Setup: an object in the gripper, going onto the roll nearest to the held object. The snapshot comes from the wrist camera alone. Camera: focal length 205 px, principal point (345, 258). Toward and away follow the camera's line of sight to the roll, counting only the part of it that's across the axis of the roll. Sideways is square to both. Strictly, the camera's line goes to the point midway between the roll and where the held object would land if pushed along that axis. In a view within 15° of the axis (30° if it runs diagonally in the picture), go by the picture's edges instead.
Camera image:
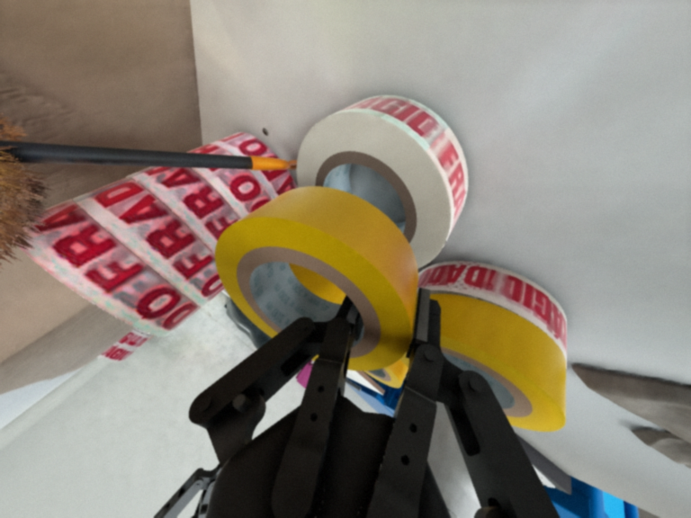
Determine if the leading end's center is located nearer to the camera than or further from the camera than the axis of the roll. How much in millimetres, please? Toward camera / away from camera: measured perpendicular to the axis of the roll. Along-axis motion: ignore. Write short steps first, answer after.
Leading end at (330, 269), roll at (360, 212)
Gap along the axis ≈ 50.3 mm
Pushed straight on, it lands at (364, 232)
Its miss has a component of 11.6 px further from the camera
Scale that way ≈ 0.78 px/mm
Offset = 11.6 / 0.78 = 14.9 mm
So: 14.9 mm further
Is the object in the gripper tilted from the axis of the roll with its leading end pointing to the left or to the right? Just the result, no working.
Left
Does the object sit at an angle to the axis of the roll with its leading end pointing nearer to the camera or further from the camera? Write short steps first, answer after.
If it were straight, the object would be seen about 64° from end-on
It's seen about 47° from end-on
Its back end leans 64 - 47 = 17° nearer to the camera, so its leading end points further from the camera
So: Further
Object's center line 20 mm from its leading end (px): (319, 287)
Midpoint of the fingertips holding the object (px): (393, 298)
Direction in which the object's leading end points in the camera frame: [0.35, -0.59, 0.73]
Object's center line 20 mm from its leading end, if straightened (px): (314, 288)
